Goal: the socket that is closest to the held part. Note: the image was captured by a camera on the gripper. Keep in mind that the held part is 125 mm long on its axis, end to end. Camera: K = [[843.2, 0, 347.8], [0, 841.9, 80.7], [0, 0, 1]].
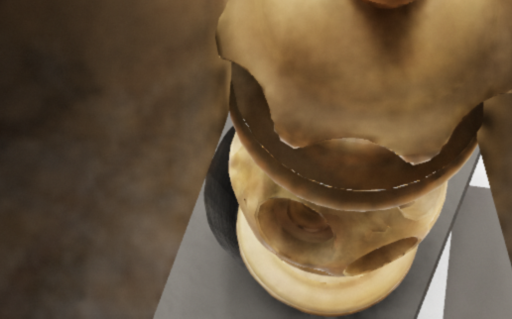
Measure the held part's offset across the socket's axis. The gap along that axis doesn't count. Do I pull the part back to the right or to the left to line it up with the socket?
left

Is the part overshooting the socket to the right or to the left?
right

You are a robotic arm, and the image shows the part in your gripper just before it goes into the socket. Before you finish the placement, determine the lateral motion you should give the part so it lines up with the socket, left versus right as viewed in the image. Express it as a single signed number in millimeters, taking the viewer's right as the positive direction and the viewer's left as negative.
-6.2 mm

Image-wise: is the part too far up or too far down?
Too far down

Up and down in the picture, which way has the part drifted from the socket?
Down

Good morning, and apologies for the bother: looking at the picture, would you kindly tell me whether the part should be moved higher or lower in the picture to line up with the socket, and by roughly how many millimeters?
Higher, by 8.3 mm

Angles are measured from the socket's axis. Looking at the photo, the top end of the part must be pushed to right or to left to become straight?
left

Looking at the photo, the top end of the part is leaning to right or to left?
right
